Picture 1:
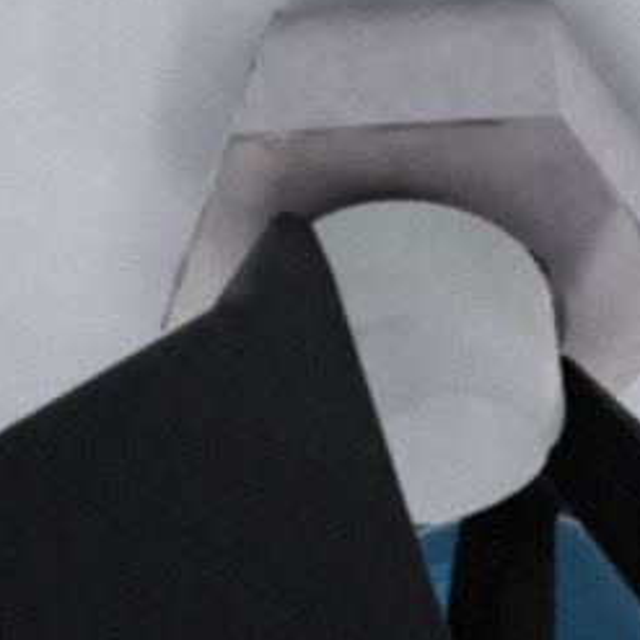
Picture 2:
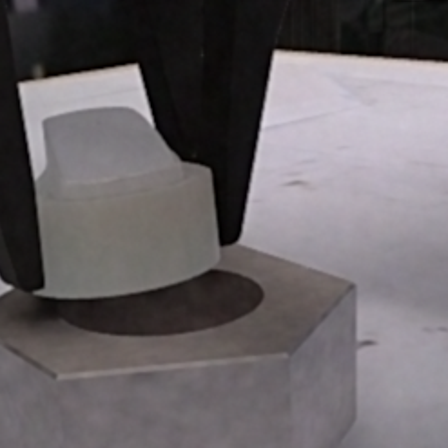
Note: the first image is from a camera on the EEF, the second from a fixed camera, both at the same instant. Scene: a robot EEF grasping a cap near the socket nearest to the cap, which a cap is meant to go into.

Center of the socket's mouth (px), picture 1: (422, 323)
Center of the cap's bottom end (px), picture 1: (405, 320)
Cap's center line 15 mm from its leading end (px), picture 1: (397, 425)
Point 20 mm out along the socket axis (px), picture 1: (413, 468)
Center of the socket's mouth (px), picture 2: (161, 298)
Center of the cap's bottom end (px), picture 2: (123, 269)
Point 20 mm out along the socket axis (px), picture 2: (151, 176)
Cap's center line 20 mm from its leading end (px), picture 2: (102, 144)
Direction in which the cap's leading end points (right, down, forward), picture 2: [0.12, 0.92, 0.36]
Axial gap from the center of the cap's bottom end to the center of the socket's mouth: 4.8 mm
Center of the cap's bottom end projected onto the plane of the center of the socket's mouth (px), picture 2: (126, 297)
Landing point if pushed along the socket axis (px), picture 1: (407, 288)

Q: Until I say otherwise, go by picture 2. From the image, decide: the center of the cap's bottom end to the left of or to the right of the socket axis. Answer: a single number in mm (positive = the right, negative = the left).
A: -5.7

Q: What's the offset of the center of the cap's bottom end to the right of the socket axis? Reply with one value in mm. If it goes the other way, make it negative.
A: -5.7

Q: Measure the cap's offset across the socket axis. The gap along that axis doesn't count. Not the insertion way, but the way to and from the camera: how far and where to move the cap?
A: 2.0 mm closer to the camera

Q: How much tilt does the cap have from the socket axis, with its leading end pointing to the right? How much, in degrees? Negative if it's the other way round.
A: 4

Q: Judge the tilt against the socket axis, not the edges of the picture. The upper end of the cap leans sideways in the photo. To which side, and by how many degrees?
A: Left, 4°

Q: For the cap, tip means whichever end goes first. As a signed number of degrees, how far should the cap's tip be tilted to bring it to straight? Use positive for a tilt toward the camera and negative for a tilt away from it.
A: -3°

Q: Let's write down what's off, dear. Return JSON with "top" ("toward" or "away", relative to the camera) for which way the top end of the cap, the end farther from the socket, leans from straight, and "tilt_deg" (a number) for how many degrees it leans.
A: {"top": "away", "tilt_deg": 3}
